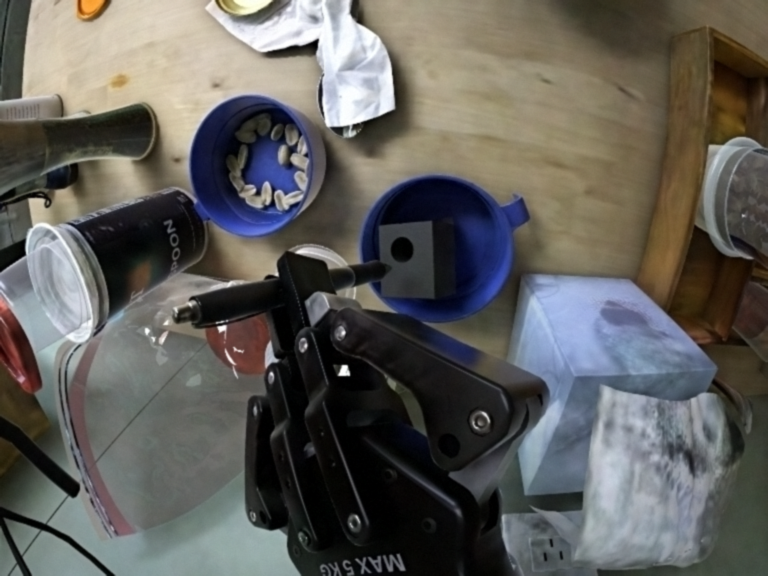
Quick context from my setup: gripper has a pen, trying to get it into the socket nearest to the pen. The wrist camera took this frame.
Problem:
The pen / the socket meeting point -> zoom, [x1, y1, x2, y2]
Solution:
[330, 220, 430, 320]
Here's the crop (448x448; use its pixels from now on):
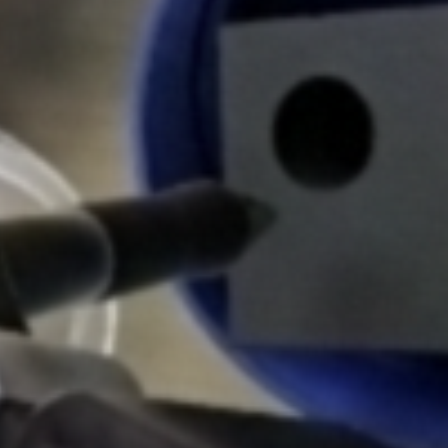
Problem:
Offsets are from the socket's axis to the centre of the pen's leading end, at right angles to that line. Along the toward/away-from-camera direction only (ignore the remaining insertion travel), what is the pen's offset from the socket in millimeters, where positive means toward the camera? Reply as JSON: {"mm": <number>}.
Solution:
{"mm": 1.6}
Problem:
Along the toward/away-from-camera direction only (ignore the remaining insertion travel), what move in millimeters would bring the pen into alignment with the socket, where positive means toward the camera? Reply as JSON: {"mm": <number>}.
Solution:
{"mm": -1.6}
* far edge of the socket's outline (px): [272, 136]
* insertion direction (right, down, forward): [0.54, -0.09, 0.84]
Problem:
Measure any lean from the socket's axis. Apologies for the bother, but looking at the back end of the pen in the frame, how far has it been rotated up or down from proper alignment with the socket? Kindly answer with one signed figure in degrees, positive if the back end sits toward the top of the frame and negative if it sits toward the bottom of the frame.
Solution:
-3°
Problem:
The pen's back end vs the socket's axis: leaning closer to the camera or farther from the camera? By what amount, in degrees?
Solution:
3° closer
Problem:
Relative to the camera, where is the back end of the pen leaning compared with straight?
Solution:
Toward the camera
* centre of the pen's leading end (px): [268, 214]
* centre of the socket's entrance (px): [322, 134]
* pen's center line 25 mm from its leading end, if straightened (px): [161, 223]
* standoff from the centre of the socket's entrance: 18.2 mm
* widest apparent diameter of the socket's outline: 117 px
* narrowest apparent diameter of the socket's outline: 101 px
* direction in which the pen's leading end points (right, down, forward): [0.49, -0.15, 0.86]
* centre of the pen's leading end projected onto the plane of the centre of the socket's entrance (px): [334, 209]
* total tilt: 5°
